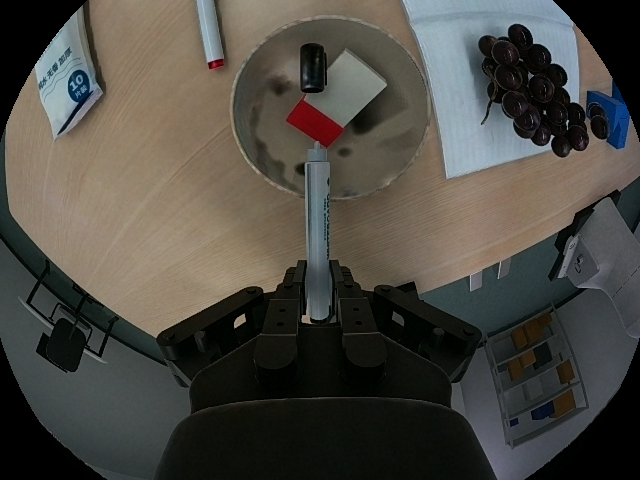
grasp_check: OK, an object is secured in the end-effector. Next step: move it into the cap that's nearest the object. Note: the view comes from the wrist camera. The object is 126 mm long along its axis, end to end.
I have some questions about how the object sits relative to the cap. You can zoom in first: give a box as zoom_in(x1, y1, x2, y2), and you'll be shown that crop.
zoom_in(250, 70, 400, 220)
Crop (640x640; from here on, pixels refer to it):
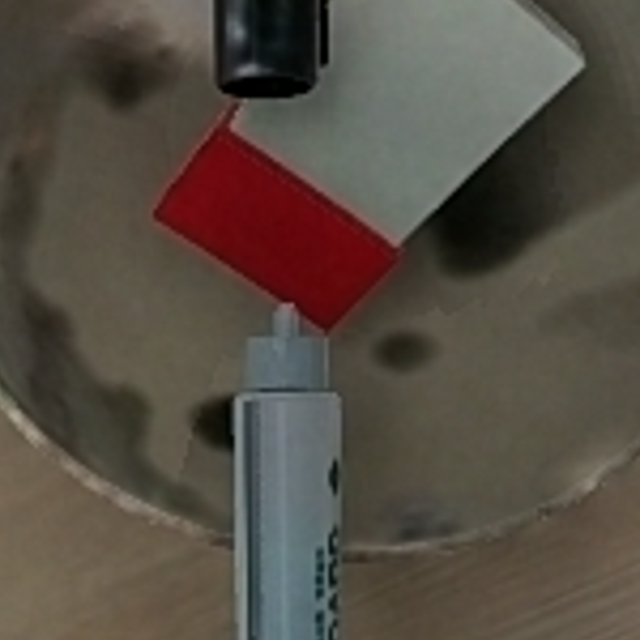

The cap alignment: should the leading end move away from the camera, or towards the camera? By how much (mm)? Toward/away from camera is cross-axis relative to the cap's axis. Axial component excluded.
Can't tell exactly from this view: probably between 4.0 mm towards and 7.0 mm away. A closer look or another angle would help.

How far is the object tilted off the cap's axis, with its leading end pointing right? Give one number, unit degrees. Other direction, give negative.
0

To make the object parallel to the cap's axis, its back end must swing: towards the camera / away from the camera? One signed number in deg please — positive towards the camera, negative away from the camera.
-4

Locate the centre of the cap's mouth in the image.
(266, 88)

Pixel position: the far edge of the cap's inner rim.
(267, 98)

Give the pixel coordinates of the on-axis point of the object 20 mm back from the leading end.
(287, 441)

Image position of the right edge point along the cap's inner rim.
(312, 87)

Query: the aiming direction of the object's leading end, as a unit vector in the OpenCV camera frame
[-0.01, -0.95, -0.30]

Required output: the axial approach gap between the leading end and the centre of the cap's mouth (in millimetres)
32.6

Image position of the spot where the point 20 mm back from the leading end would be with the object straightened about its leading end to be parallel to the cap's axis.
(288, 441)

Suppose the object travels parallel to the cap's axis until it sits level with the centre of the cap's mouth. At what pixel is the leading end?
(283, 85)

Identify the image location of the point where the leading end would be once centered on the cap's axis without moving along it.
(270, 304)
